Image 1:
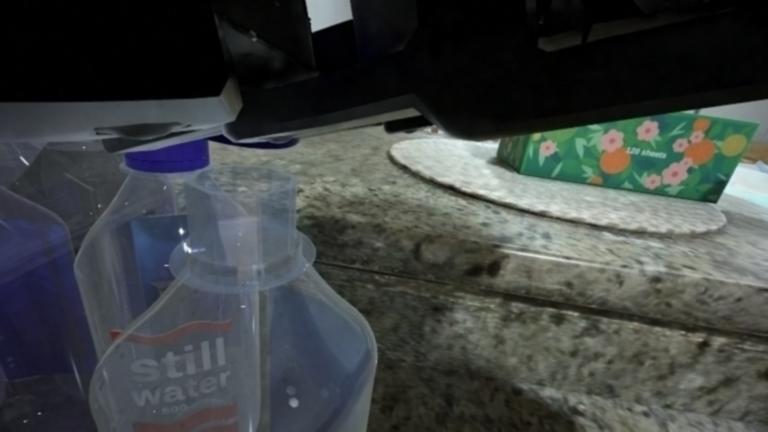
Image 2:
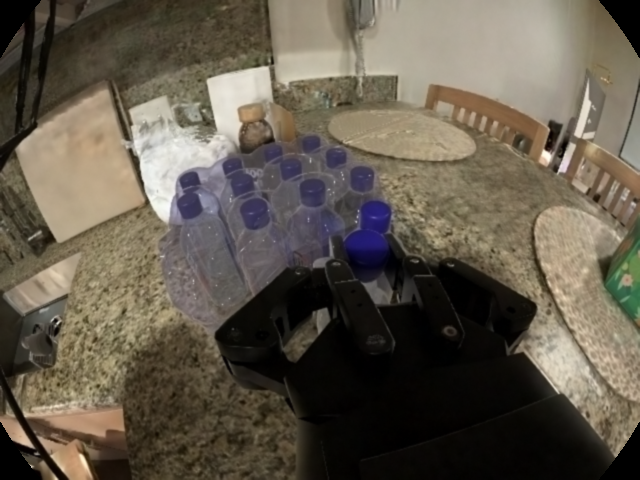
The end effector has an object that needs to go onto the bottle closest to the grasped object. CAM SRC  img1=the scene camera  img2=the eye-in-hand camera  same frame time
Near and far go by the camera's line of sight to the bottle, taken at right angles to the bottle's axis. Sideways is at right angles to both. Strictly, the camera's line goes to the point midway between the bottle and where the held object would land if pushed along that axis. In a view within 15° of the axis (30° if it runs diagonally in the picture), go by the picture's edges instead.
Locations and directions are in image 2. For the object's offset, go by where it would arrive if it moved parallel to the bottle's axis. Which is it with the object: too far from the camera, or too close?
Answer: Too far from the camera, 5 mm.
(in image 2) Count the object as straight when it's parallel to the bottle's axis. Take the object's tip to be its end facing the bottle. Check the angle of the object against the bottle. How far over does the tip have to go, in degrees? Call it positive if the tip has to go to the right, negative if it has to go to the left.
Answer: +5°
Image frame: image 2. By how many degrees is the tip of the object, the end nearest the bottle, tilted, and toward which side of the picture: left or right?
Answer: 5° to the left
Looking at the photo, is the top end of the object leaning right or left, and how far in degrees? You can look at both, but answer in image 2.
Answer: Right, 5°
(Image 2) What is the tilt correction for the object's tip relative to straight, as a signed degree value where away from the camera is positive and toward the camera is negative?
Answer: -9°
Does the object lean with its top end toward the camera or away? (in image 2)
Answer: toward
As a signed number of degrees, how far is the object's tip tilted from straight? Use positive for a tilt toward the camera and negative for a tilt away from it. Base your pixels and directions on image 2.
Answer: -9°
